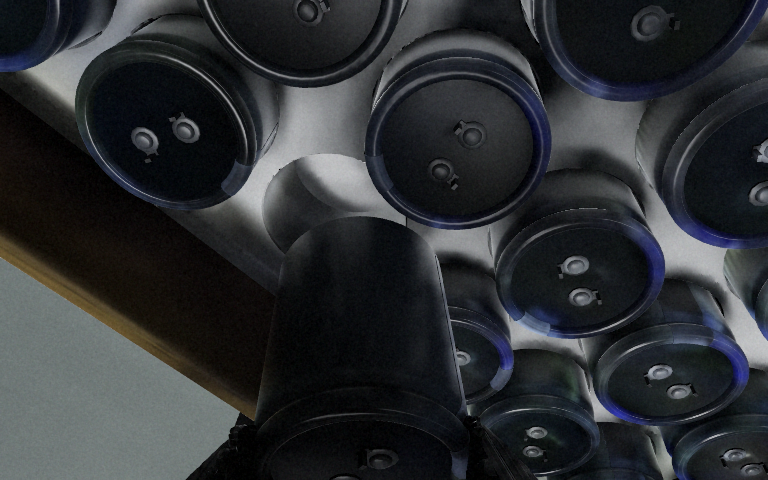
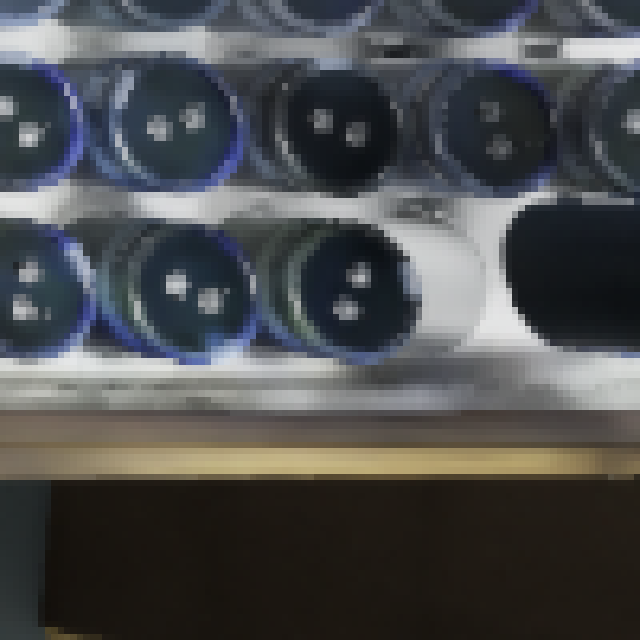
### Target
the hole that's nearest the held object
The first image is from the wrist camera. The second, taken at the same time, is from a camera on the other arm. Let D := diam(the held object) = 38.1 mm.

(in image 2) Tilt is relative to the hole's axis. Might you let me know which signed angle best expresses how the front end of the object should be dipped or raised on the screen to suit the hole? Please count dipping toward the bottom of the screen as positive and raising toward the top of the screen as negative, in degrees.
-6°

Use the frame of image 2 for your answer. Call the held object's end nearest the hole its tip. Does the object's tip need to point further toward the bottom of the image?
No

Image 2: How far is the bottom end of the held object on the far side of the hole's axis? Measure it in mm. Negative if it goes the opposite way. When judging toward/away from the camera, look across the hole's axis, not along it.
+7.9

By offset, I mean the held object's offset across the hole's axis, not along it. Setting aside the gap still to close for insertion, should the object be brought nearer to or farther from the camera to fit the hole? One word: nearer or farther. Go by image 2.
nearer

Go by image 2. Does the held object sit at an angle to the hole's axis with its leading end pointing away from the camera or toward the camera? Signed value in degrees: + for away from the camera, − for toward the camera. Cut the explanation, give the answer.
-6

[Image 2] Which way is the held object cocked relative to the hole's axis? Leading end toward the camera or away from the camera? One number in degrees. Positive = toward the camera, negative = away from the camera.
+6
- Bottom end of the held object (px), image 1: [361, 278]
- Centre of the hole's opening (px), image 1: [333, 219]
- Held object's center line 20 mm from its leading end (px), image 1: [361, 341]
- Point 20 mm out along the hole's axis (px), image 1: [319, 265]
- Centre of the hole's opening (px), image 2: [420, 281]
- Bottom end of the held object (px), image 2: [555, 272]
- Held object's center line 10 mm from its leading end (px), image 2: [612, 274]
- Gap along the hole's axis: 21.5 mm
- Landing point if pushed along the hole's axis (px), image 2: [447, 259]
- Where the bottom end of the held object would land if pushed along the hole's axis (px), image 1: [371, 227]

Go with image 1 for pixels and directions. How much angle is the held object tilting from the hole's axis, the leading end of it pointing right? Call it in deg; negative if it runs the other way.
-8

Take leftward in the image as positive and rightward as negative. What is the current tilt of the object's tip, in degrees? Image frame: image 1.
8°
